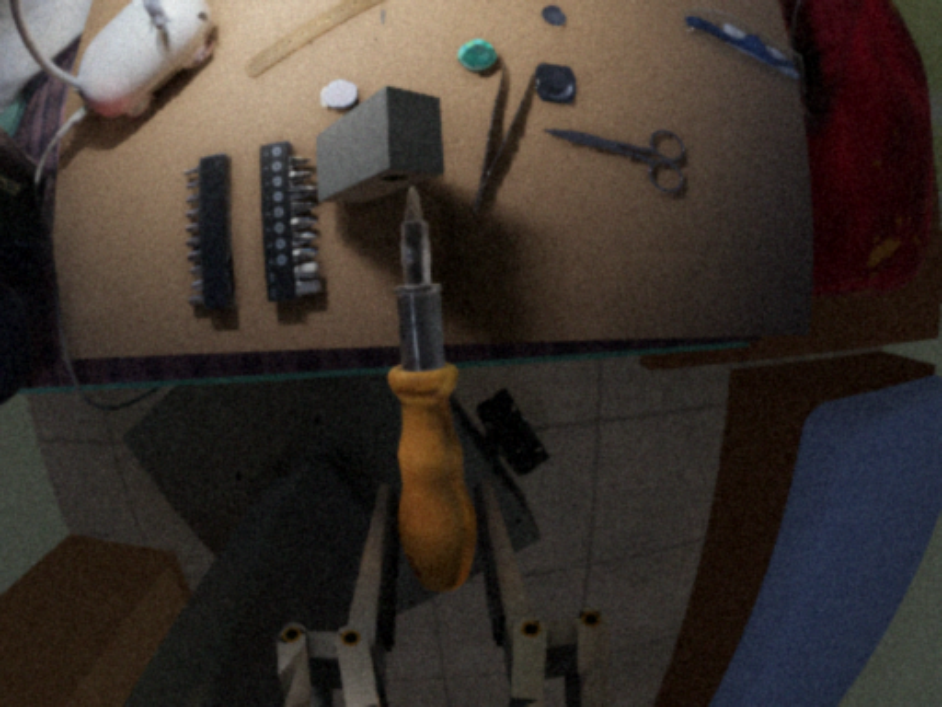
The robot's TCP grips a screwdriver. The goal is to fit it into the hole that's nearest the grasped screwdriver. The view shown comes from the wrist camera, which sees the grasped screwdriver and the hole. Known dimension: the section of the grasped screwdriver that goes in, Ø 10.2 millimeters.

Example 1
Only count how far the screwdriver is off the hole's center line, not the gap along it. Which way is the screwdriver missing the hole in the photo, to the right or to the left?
It's missing it to the right.

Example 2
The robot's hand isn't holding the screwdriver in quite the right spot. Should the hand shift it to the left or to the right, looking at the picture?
It should shift it to the left.

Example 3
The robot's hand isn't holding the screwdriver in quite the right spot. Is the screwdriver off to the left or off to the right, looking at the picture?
It's off to the right.

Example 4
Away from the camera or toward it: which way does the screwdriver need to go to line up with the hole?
away

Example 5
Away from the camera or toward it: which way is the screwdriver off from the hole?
toward
